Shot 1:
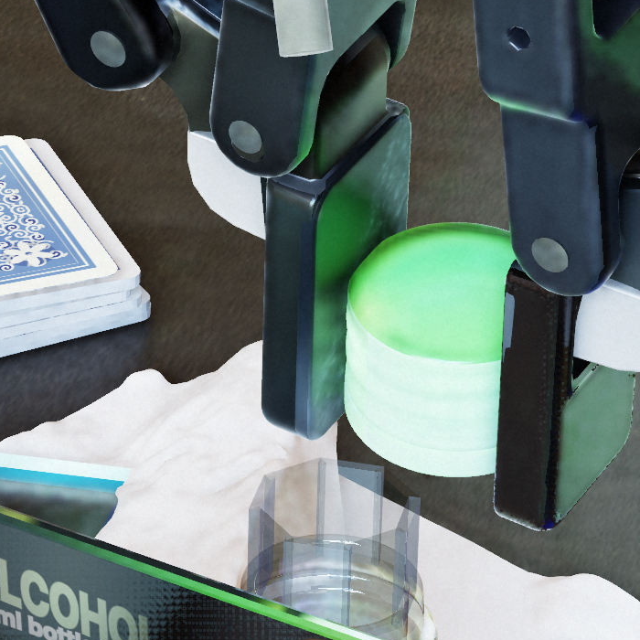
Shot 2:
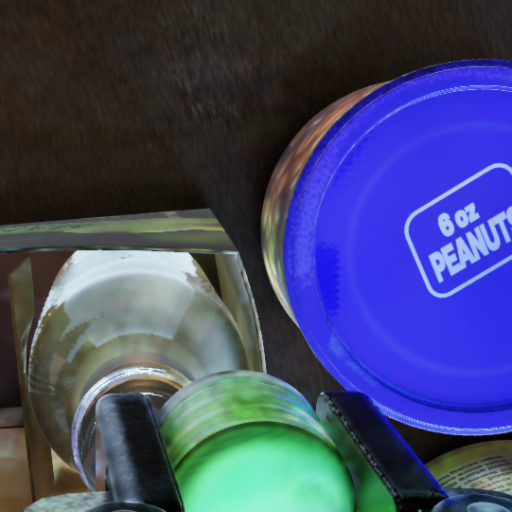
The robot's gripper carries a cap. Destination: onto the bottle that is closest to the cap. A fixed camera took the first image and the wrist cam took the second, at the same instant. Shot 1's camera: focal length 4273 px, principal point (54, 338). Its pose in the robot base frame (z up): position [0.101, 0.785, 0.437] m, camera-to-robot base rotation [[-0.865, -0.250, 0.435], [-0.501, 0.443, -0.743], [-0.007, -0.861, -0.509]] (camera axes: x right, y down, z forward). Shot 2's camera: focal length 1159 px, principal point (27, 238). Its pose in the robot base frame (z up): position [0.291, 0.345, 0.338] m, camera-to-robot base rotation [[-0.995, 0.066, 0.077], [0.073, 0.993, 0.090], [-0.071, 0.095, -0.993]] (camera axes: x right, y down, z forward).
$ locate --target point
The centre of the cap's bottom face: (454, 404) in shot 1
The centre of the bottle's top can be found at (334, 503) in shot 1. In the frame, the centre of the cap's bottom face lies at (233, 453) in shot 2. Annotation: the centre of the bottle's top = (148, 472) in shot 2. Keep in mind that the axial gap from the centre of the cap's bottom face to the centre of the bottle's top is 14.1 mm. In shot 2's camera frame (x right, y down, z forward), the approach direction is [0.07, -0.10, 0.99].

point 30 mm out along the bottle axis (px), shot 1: (341, 285)
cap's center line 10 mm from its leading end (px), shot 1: (456, 339)
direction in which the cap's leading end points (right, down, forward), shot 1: [0.03, 0.76, 0.65]
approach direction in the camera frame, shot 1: [0.01, 0.86, 0.51]
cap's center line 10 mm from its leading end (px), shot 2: (247, 485)
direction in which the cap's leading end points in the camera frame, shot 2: [-0.01, -0.26, 0.97]
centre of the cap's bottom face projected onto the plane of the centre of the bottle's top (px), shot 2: (224, 428)
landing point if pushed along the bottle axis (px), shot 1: (449, 505)
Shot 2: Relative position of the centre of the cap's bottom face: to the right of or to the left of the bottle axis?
right
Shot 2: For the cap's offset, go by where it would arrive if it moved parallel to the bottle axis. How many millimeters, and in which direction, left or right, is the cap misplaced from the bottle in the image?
13 mm, right
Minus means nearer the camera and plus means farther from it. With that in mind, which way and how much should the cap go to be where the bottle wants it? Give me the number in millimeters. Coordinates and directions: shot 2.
+4 mm
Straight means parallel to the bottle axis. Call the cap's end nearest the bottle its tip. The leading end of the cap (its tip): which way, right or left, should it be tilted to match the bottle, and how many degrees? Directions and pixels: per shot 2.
Right, 2°
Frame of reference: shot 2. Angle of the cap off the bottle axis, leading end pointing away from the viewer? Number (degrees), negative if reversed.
-10
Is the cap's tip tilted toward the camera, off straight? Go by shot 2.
Yes.
